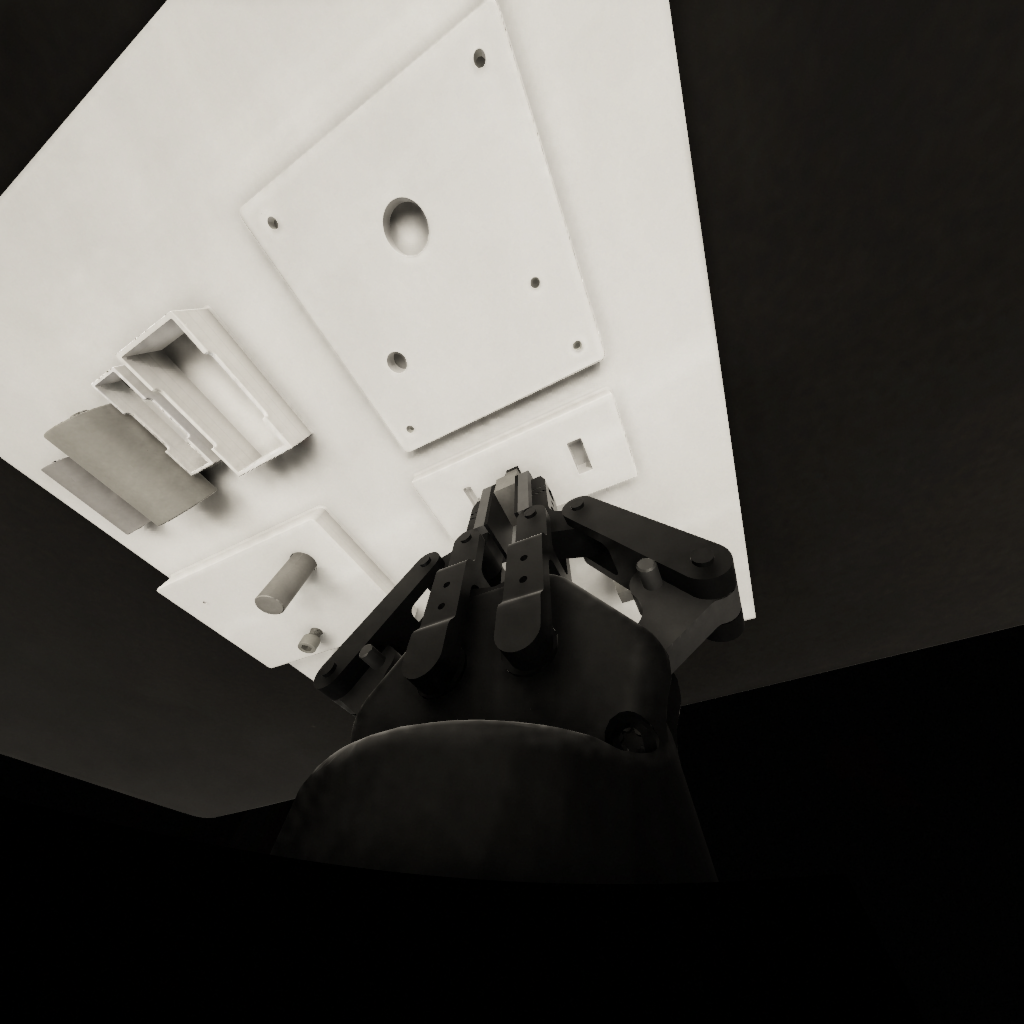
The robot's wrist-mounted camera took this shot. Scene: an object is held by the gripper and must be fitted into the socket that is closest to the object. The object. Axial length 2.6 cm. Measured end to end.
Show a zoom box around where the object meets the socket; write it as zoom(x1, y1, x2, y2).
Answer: zoom(470, 450, 570, 550)
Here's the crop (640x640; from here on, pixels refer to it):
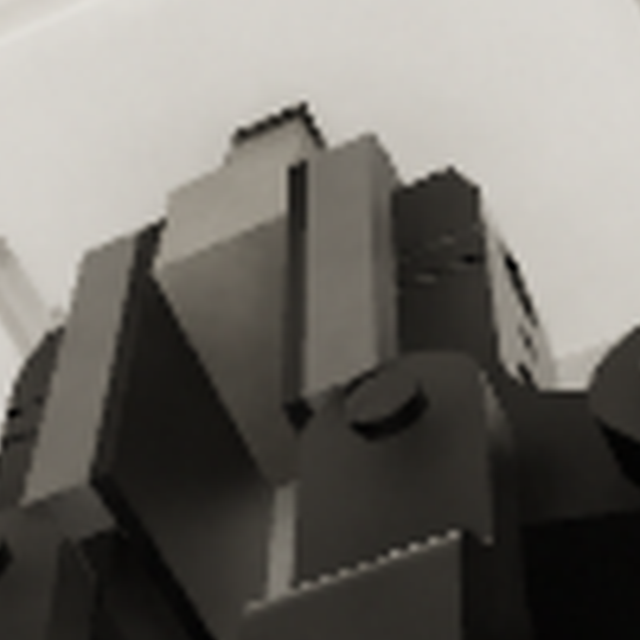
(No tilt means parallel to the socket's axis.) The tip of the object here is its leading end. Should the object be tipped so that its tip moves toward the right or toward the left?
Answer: Its tip should move toward the left.
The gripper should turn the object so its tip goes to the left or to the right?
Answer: So the tip goes to the left.
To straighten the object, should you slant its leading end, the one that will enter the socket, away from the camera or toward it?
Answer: toward
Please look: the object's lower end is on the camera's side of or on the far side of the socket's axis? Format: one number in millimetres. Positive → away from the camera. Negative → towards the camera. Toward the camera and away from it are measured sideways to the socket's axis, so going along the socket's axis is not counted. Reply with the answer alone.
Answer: 0
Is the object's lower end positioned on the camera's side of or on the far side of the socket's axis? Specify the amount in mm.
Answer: 0 mm
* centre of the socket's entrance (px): (298, 212)
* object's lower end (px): (301, 217)
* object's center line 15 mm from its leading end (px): (289, 293)
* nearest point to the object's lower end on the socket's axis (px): (298, 219)
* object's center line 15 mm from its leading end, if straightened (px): (297, 307)
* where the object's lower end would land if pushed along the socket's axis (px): (301, 210)
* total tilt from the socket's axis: 5.5°
